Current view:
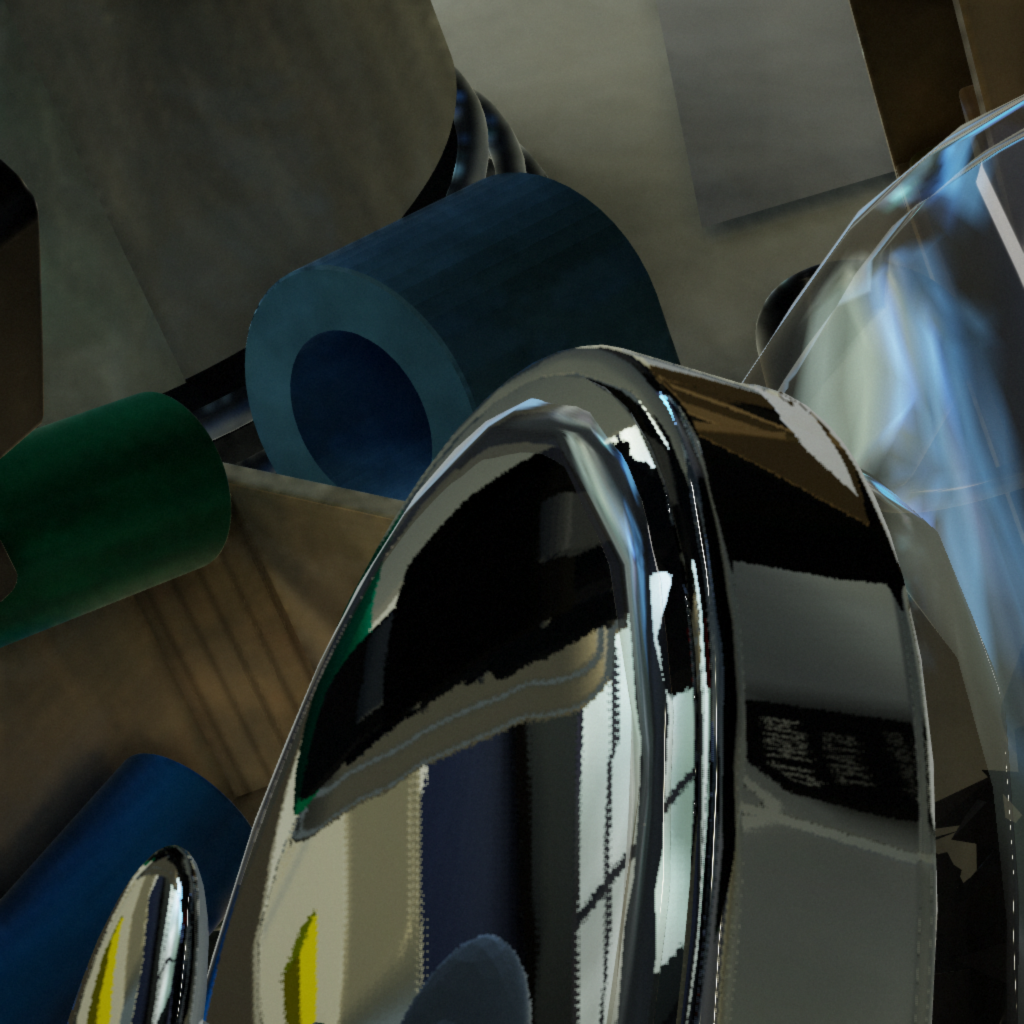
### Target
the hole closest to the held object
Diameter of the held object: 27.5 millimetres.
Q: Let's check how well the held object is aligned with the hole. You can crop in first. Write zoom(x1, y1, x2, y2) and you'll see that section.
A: zoom(0, 100, 630, 730)
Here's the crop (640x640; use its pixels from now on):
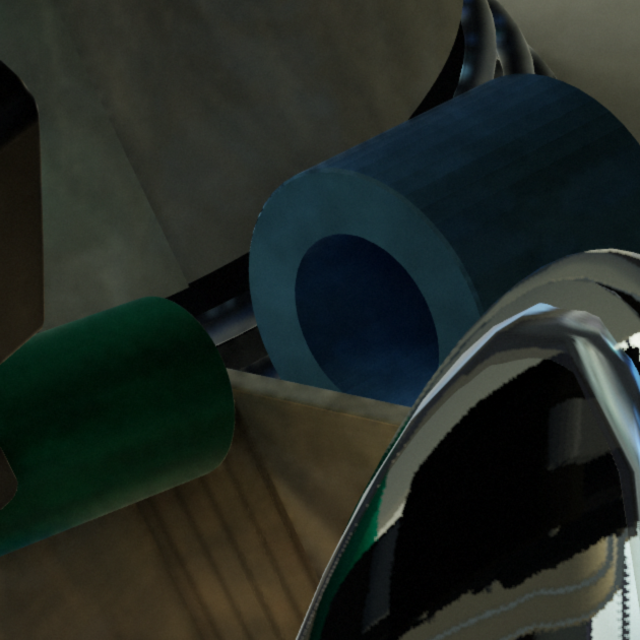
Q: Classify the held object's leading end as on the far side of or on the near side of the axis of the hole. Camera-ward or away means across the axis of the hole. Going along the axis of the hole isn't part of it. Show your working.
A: Leading end at (176, 385), hole at (365, 324)
Gap along the axis ≈ 36.3 mm
Pushed straight in, it lands at (342, 296)
Its miss has a component of 6.9 px to the far side
Scale that way ≈ 4.21 px/mm
Offset = 6.9 / 4.21 = 1.6 mm
Answer: far side
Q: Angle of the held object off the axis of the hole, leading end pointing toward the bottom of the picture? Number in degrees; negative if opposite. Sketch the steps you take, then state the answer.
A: Leading end at (176, 385)
30 mm back along its center line: (10, 446)
If it were straight, that would be at (24, 466)
The difference has a component of 24.0 px toward the top of the picture
At about 7.16 px/mm, that's 24.0 / 7.16 = 3.4 mm
Its tail end leans asin(3.4 / 30) = 7° that way, so its leading end points toward the bottom of the picture
Answer: +7
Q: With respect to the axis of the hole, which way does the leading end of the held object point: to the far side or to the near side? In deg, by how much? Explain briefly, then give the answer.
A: If it were straight, the held object would be seen about 53° from end-on
It's seen about 55° from end-on
Its tail end leans 55 - 53 = 2° to the far side, so its leading end points to the near side
Answer: 2° to the near side
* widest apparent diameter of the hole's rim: 192 px
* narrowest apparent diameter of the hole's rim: 125 px
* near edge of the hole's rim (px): (422, 294)
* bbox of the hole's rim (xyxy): [295, 234, 438, 413]
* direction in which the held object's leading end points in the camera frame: [0.70, -0.29, 0.65]
